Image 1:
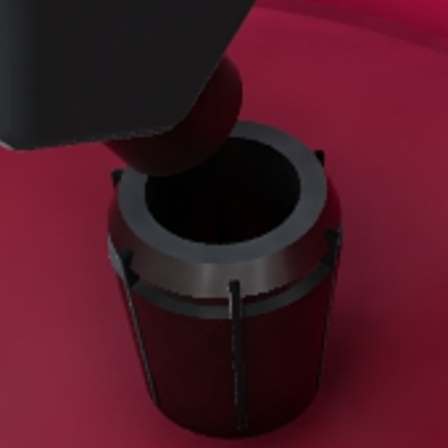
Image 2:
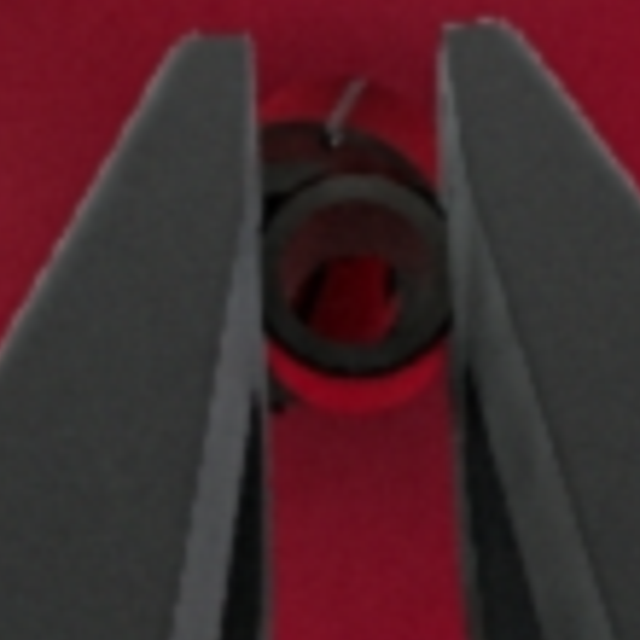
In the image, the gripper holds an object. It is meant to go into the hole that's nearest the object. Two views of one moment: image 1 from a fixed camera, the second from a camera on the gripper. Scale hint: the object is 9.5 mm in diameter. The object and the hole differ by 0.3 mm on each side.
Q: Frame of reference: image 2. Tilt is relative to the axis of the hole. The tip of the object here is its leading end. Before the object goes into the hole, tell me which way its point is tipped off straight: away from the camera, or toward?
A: Away

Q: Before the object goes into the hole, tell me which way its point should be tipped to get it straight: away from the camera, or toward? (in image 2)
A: Toward

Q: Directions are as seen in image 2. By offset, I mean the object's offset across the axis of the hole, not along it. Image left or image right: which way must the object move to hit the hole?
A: Image left

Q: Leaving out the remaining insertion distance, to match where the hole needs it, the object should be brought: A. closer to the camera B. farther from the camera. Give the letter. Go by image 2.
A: B

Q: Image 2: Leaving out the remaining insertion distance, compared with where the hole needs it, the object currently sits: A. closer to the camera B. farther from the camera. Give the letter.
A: A

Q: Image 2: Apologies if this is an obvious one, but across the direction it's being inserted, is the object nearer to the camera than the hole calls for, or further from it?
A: nearer
